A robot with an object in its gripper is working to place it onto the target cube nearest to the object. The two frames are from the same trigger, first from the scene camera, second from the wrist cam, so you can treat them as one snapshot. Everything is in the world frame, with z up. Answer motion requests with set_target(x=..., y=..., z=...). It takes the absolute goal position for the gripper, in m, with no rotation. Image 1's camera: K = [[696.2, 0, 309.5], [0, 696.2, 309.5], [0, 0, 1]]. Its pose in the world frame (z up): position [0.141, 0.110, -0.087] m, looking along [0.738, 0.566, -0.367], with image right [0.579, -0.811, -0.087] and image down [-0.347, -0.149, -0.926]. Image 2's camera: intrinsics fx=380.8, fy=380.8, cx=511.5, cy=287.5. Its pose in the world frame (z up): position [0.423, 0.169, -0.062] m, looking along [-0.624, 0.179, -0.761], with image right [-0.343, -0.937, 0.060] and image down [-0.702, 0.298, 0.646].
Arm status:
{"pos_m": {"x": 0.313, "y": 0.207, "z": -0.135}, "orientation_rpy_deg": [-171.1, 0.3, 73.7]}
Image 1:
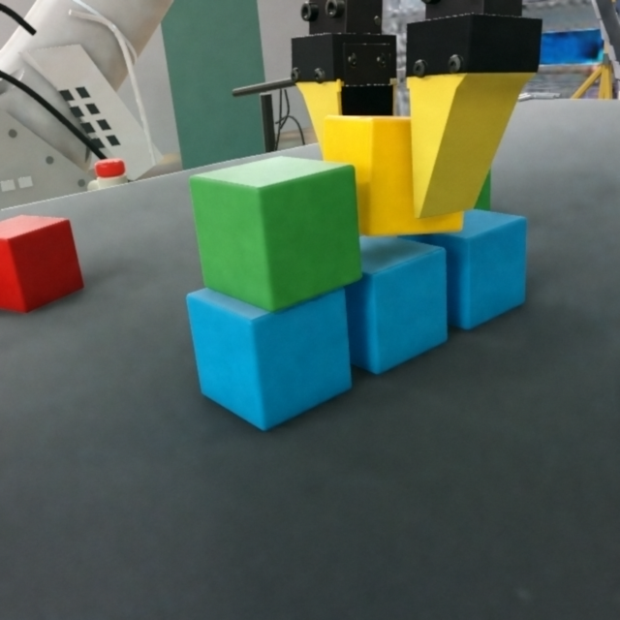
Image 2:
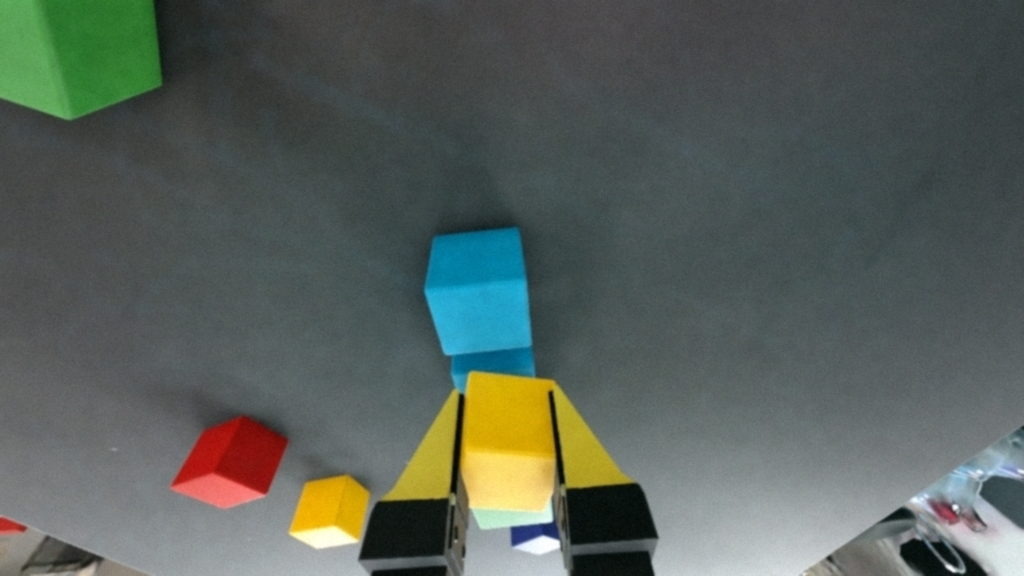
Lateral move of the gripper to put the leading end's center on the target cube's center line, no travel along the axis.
set_target(x=0.310, y=0.211, z=-0.135)
